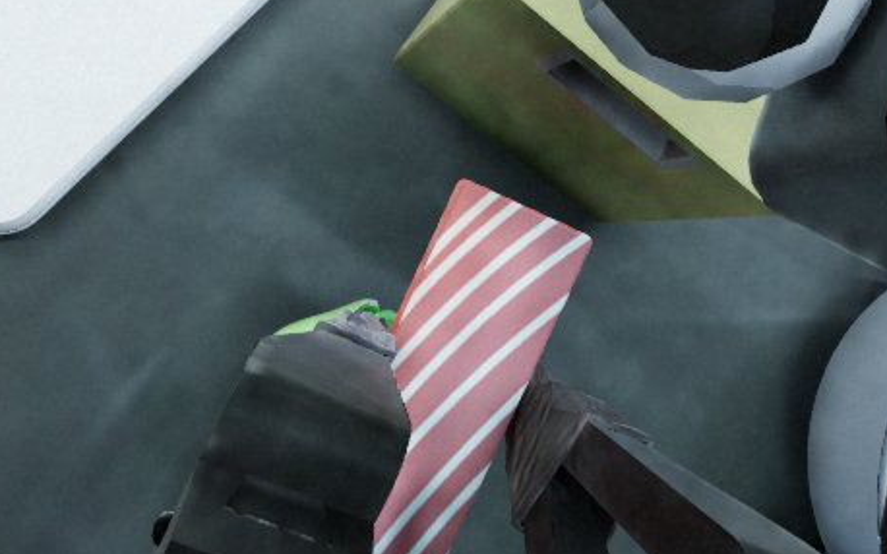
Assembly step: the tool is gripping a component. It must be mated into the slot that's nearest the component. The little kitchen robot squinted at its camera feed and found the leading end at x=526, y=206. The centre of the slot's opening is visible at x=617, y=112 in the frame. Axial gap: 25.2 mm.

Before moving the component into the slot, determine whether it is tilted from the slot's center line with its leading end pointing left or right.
left

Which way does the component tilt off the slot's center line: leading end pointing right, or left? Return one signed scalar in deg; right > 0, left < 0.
-9

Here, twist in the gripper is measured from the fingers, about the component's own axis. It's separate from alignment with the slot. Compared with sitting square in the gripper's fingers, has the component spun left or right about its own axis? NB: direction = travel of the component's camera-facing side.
left

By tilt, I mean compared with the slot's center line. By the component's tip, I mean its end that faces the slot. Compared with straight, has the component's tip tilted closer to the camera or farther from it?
Closer to the camera.

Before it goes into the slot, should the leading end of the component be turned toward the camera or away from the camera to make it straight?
away

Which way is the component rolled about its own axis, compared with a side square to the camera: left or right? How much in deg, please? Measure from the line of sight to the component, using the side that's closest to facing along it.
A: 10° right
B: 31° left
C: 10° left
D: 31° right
A

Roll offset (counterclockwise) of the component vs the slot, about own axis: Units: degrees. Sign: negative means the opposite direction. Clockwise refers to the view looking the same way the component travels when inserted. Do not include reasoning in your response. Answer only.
+7
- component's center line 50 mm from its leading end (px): x=414, y=449
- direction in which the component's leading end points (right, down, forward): [0.42, -0.91, -0.02]
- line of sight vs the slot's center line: 69°
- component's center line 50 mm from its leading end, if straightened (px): x=369, y=435
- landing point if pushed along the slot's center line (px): x=598, y=100
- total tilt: 16°
